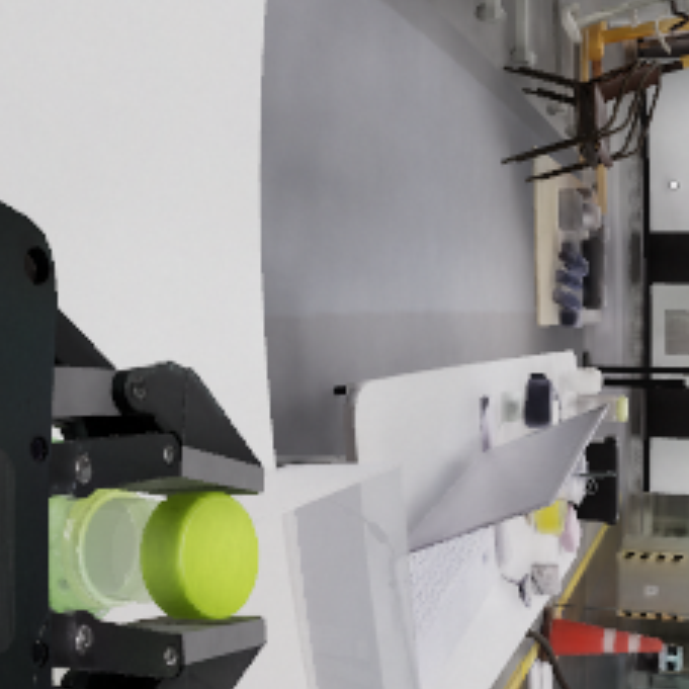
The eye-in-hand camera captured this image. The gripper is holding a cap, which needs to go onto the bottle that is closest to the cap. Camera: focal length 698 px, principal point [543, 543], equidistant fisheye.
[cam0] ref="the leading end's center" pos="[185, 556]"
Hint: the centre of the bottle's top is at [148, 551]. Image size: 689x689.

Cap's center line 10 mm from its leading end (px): [215, 556]
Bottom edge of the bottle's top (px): [144, 604]
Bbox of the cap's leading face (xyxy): [140, 492, 226, 619]
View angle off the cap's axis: 44.7°
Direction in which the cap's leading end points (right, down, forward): [-0.96, 0.02, 0.27]
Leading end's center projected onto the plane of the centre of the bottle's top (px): [153, 553]
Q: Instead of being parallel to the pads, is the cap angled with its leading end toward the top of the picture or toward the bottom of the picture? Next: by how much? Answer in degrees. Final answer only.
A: Up, 0.4°
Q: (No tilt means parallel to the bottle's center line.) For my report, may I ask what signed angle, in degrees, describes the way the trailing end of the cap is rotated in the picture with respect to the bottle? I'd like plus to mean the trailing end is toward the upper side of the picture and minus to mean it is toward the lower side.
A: +4.0°
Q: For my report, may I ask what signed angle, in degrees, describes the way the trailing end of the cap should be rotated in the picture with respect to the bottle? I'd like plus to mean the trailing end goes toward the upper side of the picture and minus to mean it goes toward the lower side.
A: -4.0°
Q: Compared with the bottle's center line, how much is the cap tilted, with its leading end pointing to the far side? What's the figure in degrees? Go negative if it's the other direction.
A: 3.0
